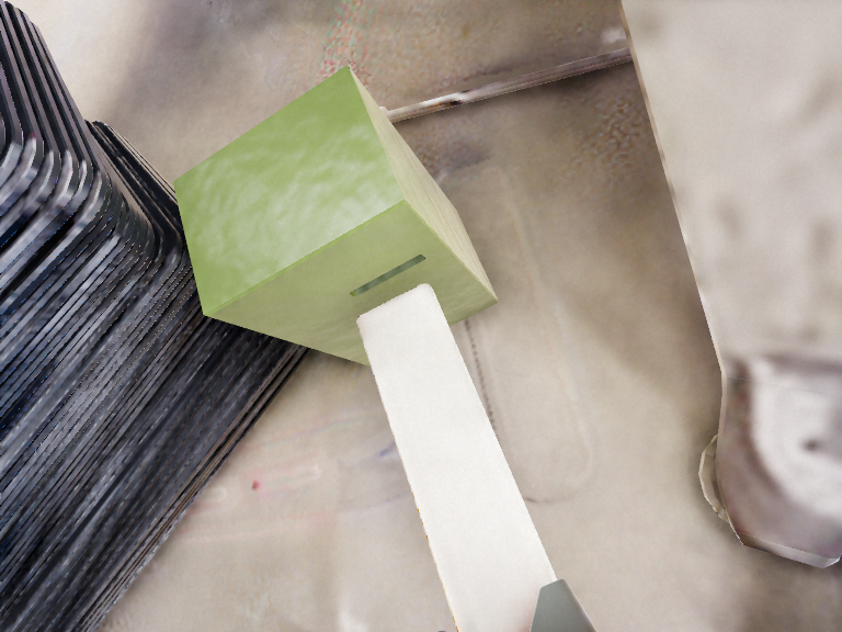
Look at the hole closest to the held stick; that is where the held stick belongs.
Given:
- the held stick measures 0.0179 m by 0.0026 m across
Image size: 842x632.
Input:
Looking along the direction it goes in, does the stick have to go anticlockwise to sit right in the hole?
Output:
Yes
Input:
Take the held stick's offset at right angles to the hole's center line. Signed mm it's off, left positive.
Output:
0.8 mm
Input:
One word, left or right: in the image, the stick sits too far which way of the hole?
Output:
left
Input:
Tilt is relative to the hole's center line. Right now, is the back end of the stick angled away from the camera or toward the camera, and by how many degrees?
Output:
Toward the camera, 8 degrees
